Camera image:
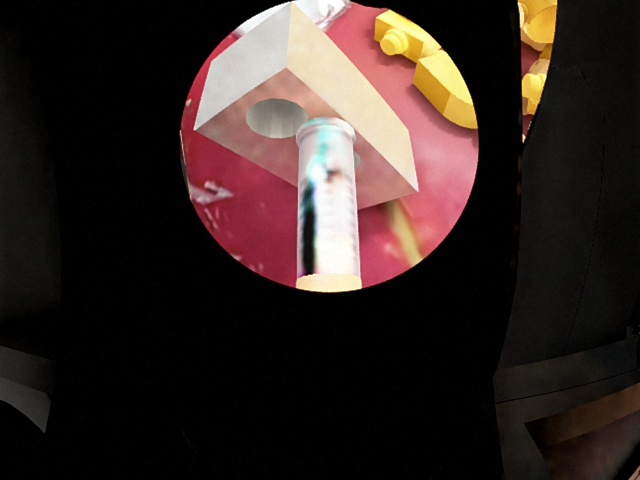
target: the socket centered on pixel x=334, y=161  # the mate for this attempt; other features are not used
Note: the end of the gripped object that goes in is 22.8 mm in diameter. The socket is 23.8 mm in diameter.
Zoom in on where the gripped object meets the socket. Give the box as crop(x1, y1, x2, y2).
crop(140, 0, 490, 350)
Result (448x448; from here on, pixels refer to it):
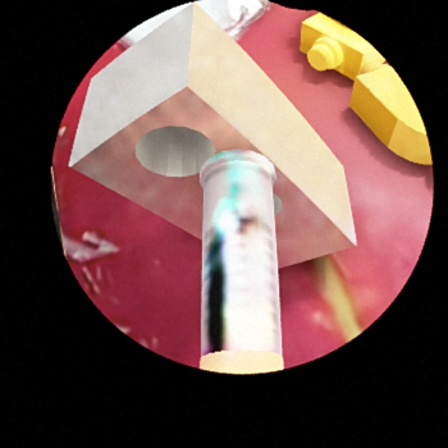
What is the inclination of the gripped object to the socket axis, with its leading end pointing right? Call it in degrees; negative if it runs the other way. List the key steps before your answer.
Leading end at (237, 171)
50 mm back along its center line: (240, 328)
If it were straight, that would be at (241, 328)
The difference has a component of 0.6 px left
At about 3.88 px/mm, that's 0.6 / 3.88 = 0.2 mm
Its rear end leans asin(0.2 / 50) = 0° that way
Final answer: 0
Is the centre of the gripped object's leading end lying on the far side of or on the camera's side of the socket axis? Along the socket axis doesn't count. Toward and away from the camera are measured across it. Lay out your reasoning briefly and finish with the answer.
Leading end at (237, 171), socket at (248, 206)
Gap along the axis ≈ 2.3 mm
Pushed straight in, it lands at (237, 165)
Its miss has a component of 41.2 px towards the camera
Scale that way ≈ 1.71 px/mm
Offset = 41.2 / 1.71 = 24.1 mm
Final answer: Camera's side
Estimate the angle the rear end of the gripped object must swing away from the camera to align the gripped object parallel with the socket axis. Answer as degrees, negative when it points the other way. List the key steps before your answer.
If it were straight, the gripped object would be seen about 52° from end-on
It's seen about 52° from end-on
Its rear end leans 52 - 52 = 0°
Final answer: 0
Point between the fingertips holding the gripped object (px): (241, 389)
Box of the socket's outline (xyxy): [215, 187, 282, 223]
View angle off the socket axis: 57 degrees
